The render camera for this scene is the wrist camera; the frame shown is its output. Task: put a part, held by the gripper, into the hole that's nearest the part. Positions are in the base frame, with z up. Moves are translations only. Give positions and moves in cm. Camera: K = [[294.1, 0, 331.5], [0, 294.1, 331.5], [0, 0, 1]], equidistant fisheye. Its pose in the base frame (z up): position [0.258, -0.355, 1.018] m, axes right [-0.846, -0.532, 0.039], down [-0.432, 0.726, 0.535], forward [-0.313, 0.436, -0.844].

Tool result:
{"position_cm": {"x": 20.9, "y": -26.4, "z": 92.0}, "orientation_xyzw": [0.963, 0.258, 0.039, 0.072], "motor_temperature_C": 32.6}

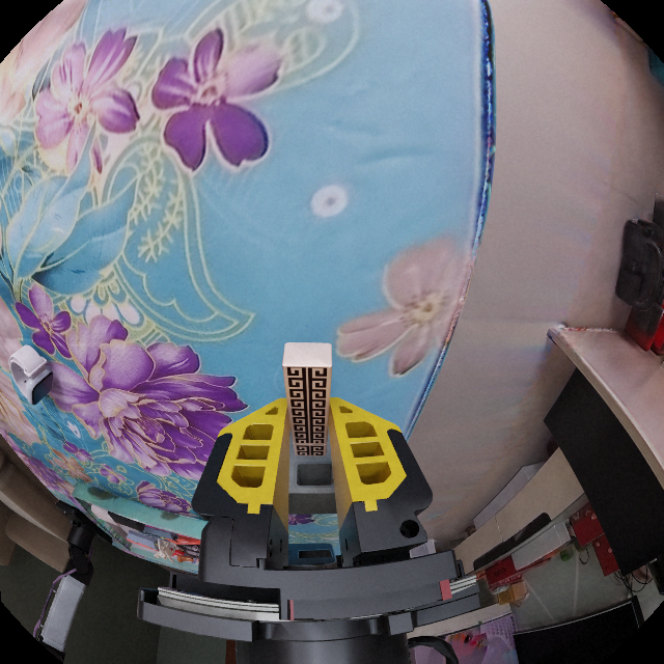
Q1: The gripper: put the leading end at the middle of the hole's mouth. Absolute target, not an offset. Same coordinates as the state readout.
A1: {"x": 19.7, "y": -24.8, "z": 92.7}
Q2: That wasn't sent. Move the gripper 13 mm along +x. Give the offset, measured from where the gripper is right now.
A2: {"x": 1.3, "y": 0.0, "z": 0.0}
